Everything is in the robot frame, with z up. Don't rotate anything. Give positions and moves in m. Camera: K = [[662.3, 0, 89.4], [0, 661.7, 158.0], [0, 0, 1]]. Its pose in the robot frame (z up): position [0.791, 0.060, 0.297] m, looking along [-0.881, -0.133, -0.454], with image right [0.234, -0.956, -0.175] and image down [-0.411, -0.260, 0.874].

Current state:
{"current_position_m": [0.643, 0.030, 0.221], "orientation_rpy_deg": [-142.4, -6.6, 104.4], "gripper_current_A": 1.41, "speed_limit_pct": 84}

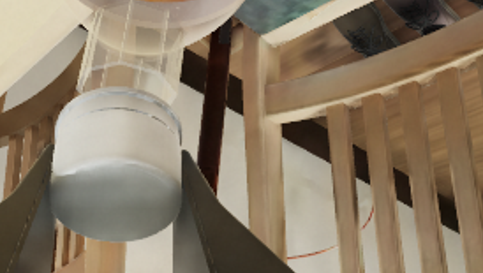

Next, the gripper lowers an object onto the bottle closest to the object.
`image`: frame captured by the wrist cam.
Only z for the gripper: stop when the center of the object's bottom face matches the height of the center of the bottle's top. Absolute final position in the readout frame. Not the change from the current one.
[0.643, 0.030, 0.211]
